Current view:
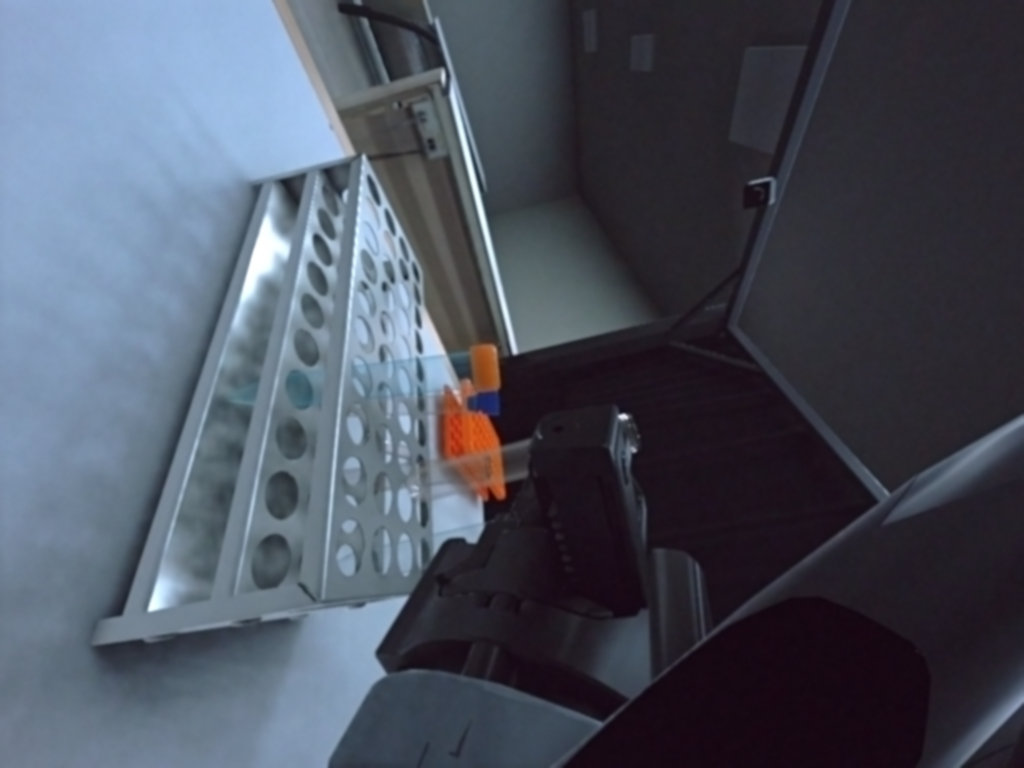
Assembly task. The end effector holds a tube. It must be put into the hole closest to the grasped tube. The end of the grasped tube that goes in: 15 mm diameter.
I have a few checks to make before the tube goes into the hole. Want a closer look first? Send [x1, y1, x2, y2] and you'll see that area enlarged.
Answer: [320, 410, 540, 630]
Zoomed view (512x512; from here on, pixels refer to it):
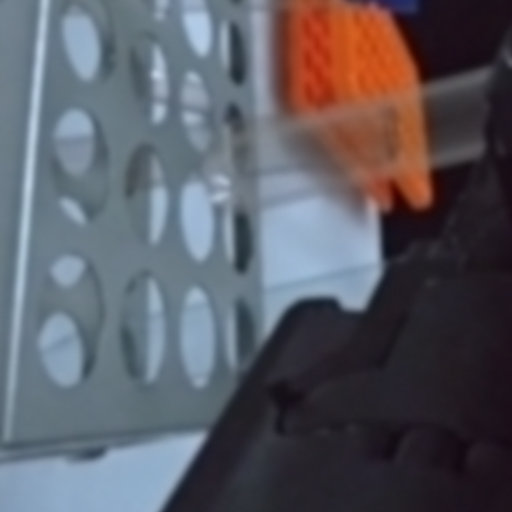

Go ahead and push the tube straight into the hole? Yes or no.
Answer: No. Tilt the tube's tail end 3° toward the bottom of the picture and 4° away from the viewer, pivoting on its leading end. Move the tube 1.7 mm toward the viewer. Then slide it straight in.

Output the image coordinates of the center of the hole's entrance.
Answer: (148, 193)

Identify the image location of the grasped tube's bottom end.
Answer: (206, 181)

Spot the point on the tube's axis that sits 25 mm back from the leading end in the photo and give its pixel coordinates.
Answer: (330, 150)

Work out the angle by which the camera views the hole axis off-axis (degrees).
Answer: 64°

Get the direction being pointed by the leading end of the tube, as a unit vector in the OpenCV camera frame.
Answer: [-0.96, 0.27, 0.13]

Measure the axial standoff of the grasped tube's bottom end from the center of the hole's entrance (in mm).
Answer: 10.7 mm

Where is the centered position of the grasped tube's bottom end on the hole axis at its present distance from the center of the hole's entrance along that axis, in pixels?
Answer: (203, 183)

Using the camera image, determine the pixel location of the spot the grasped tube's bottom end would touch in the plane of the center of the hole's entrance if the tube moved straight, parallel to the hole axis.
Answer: (152, 191)
